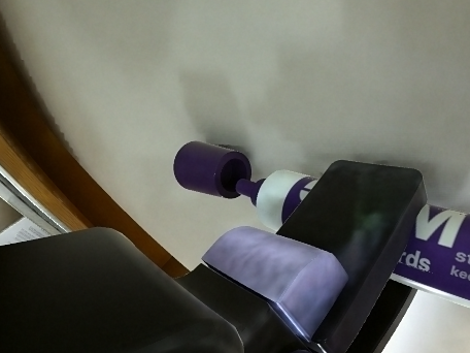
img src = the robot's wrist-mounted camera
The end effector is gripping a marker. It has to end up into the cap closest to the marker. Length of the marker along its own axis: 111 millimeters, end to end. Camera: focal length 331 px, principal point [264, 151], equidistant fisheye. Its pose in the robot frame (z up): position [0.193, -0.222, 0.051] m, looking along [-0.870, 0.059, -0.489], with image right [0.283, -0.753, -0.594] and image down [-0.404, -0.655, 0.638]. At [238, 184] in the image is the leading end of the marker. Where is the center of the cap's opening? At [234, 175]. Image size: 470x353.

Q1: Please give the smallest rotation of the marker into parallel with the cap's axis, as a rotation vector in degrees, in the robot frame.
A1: [3, 3, -1]

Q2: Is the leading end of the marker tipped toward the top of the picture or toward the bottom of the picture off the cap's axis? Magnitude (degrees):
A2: 2.7 degrees up

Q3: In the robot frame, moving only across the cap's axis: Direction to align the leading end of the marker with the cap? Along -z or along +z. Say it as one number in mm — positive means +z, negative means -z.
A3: -1.8

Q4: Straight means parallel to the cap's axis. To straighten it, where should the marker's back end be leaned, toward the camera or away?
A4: It should be leaned away from the camera.

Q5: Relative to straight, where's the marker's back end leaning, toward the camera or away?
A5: It's leaning toward the camera.

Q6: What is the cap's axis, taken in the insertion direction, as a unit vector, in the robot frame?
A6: [-0.77, 0.64, 0.01]

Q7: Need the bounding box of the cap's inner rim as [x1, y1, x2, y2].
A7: [220, 158, 247, 192]

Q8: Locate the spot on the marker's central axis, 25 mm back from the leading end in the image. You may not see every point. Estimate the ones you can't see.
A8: [293, 204]

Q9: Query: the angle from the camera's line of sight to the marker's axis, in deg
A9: 38.8

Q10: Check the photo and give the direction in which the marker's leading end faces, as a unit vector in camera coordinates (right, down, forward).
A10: [-0.65, -0.13, 0.75]

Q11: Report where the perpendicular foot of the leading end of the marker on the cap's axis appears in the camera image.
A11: [239, 176]

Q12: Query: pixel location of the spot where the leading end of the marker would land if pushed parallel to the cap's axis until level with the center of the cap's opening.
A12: [233, 183]

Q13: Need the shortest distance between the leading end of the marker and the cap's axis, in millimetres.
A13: 2.7
